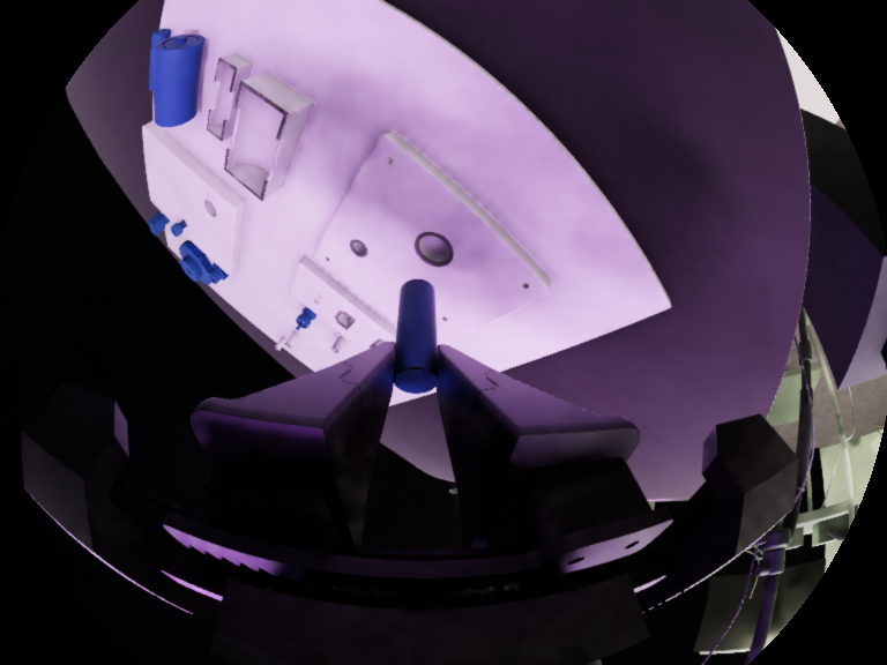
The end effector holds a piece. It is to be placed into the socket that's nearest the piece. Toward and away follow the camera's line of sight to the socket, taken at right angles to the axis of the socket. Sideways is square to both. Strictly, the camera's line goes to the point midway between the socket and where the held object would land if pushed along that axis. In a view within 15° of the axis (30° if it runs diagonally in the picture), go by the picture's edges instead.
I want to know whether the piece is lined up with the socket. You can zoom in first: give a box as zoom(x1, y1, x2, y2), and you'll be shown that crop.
zoom(290, 190, 500, 400)
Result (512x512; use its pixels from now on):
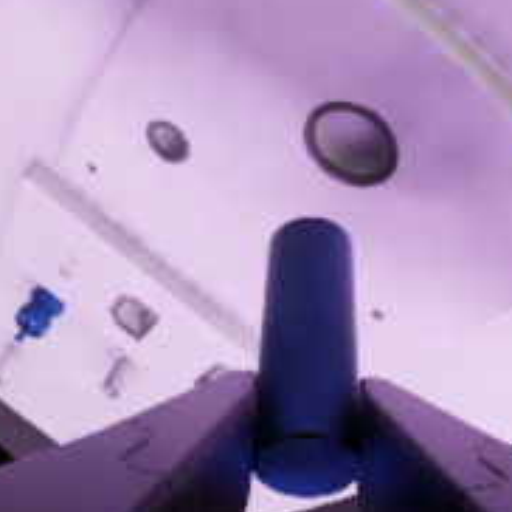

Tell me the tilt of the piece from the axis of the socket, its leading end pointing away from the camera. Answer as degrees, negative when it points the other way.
15

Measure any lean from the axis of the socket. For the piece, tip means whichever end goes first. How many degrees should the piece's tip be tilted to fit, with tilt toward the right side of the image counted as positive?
18°

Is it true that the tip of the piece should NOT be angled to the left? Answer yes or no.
yes
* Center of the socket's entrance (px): (350, 144)
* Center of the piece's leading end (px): (311, 249)
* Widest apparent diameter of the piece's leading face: 85 px
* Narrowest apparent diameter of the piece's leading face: 66 px
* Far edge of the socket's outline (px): (334, 169)
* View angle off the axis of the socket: 42 degrees
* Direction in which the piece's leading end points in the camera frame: [-0.04, -0.72, 0.69]
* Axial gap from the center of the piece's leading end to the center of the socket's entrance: 29 mm
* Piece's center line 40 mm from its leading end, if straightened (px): (211, 416)
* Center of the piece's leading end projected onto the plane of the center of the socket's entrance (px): (366, 160)
